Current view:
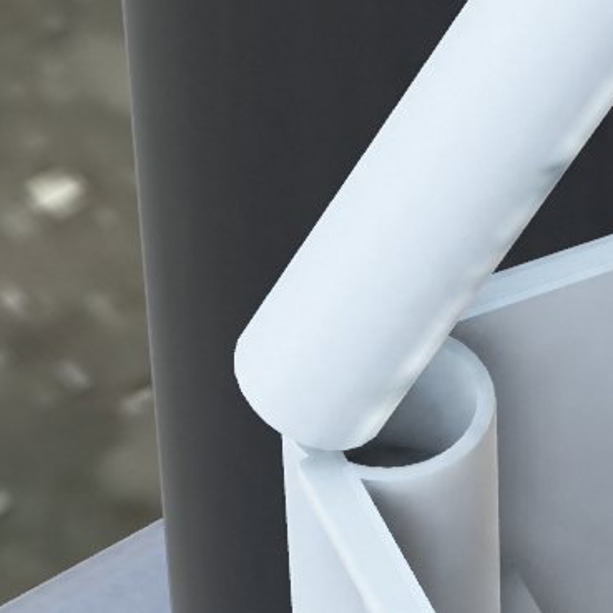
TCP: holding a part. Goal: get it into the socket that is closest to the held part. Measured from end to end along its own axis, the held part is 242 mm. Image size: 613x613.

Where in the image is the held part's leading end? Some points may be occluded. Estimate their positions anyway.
(309, 384)
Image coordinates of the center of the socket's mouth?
(388, 399)
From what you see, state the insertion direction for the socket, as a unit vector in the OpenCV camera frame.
[0.01, 0.71, 0.70]
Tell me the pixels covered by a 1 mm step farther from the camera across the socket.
8.8
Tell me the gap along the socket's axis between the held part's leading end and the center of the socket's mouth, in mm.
3 mm
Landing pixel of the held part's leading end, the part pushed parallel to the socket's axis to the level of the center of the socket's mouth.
(310, 410)
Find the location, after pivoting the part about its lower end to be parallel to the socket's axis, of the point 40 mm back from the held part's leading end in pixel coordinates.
(291, 47)
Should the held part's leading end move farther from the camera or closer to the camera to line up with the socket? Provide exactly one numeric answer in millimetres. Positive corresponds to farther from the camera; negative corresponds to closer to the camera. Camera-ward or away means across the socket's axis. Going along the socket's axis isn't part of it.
+1
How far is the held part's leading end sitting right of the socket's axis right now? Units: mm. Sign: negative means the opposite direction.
-7
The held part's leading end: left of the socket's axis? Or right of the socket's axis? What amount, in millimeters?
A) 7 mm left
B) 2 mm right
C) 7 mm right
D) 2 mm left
A
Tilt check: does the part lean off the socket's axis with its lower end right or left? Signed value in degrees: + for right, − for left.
-27
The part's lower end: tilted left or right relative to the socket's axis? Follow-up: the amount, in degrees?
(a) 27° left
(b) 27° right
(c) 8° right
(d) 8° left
a
